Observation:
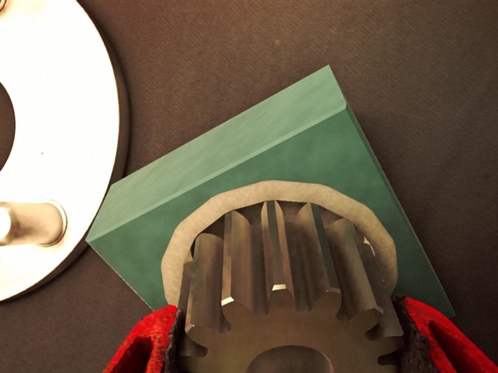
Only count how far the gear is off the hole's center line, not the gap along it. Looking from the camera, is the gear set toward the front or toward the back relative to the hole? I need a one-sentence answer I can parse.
It is set toward the front.
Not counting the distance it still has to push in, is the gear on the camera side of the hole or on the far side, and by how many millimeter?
On the camera side, 6 mm.
